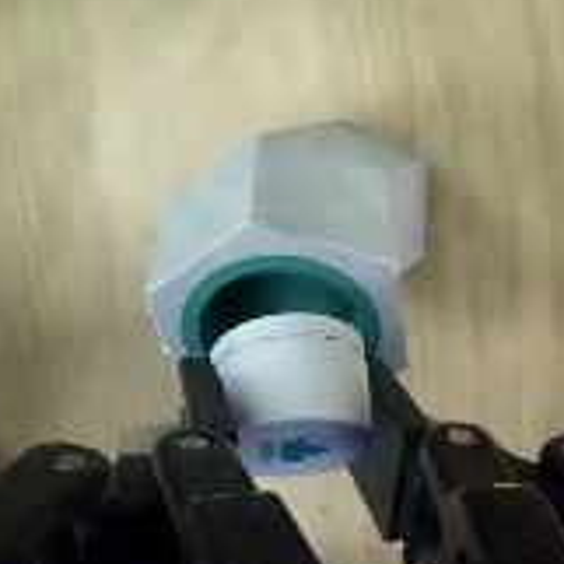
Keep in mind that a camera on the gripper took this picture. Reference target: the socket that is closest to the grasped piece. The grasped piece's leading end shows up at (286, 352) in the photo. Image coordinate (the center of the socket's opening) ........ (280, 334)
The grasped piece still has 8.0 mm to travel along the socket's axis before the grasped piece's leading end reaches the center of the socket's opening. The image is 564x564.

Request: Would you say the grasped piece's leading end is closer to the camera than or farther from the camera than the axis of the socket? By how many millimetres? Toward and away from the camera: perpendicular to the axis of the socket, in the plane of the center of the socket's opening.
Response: 3.0 mm closer

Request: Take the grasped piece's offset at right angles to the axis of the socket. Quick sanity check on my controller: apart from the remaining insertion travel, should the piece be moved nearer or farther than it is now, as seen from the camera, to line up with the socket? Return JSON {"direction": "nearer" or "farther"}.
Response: {"direction": "farther"}

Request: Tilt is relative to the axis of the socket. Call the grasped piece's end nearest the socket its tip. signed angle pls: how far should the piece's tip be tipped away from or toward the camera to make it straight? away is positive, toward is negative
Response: +16°

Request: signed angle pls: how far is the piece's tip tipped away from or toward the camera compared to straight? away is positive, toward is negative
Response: -16°

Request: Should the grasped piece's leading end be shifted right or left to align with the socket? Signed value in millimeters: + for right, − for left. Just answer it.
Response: -1.6

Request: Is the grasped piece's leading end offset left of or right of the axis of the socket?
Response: right

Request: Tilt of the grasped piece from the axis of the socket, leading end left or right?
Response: left

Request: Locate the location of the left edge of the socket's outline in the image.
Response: (197, 329)

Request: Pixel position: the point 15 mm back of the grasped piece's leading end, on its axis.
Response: (292, 423)

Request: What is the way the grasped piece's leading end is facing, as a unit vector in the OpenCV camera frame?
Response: [0.02, -0.83, 0.55]

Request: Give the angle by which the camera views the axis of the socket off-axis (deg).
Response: 44

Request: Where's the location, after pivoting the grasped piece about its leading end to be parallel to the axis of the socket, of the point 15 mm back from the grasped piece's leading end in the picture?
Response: (283, 411)

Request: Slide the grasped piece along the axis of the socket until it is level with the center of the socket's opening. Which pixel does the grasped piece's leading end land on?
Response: (288, 324)
